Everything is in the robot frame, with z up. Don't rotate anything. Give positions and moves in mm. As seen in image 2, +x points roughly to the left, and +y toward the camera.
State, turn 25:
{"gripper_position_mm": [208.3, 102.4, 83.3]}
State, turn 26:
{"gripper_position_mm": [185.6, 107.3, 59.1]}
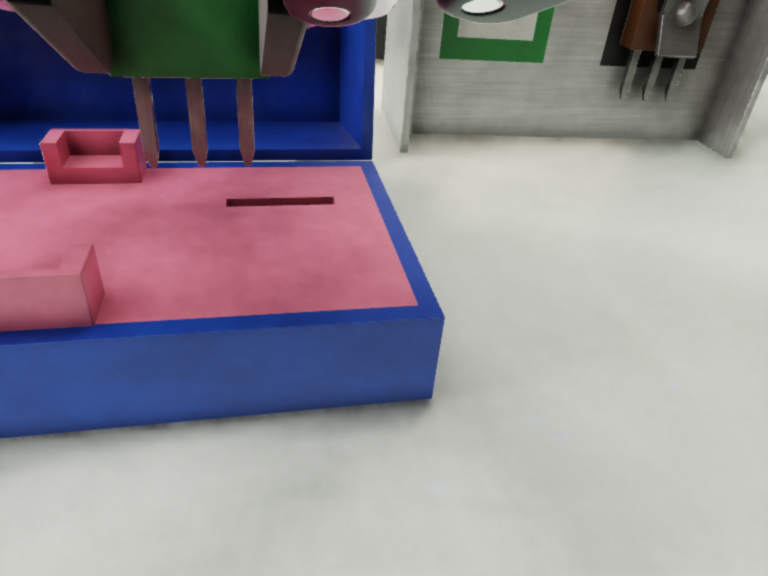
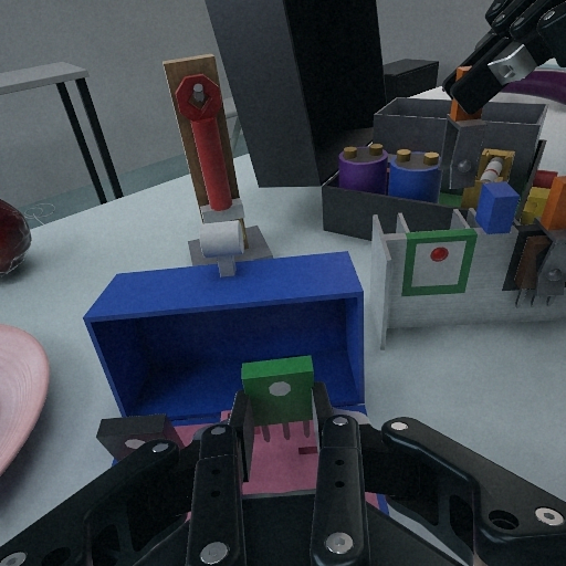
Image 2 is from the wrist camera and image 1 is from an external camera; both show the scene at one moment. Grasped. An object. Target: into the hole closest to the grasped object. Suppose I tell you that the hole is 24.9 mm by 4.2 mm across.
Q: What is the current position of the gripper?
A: [185.6, 107.3, 59.1]
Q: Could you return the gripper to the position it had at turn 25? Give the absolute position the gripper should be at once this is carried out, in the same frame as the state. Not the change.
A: [208.3, 102.4, 83.3]
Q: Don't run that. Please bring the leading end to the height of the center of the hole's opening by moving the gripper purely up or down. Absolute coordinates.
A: [185.6, 107.3, 51.1]
